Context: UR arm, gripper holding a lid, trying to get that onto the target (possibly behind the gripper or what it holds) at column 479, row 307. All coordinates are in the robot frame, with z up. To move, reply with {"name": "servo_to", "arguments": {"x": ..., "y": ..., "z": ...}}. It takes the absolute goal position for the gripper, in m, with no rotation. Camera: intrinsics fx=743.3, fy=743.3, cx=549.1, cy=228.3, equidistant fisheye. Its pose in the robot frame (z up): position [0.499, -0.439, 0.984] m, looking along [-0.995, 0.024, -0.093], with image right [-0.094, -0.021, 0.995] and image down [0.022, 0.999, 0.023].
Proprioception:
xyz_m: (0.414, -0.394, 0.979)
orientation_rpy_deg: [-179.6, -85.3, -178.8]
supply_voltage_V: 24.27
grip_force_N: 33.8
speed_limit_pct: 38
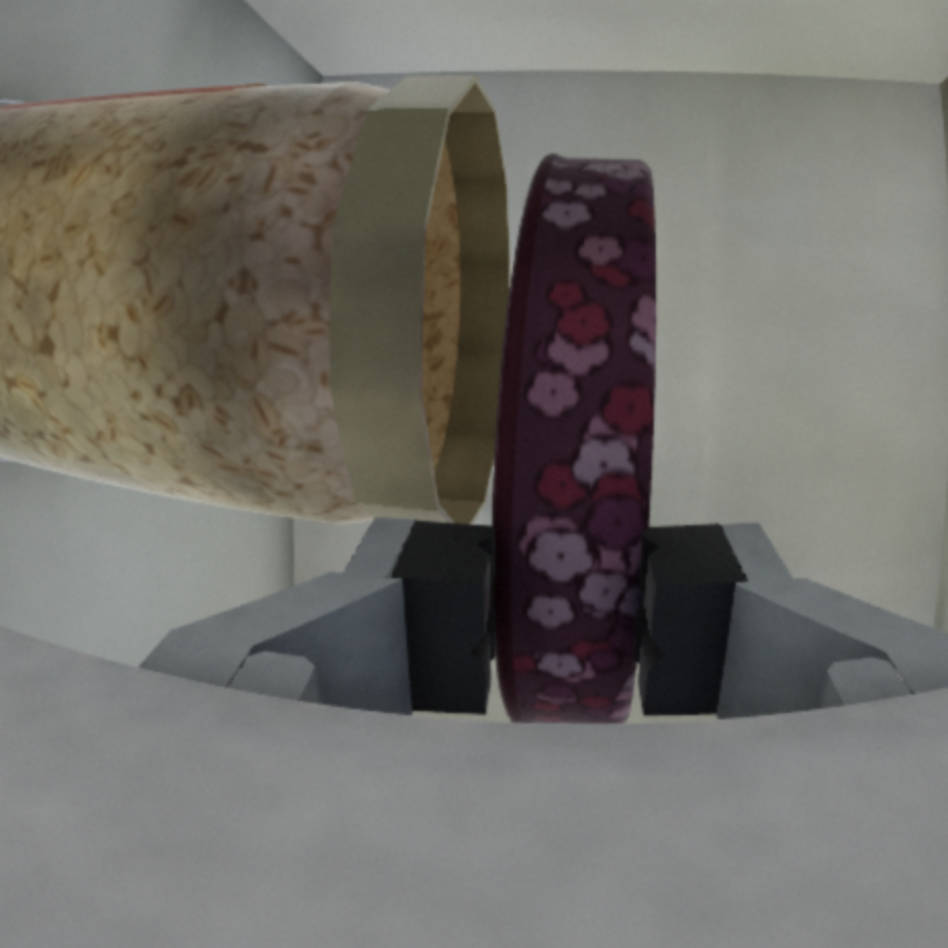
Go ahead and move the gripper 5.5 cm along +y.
{"name": "servo_to", "arguments": {"x": 0.414, "y": -0.339, "z": 0.979}}
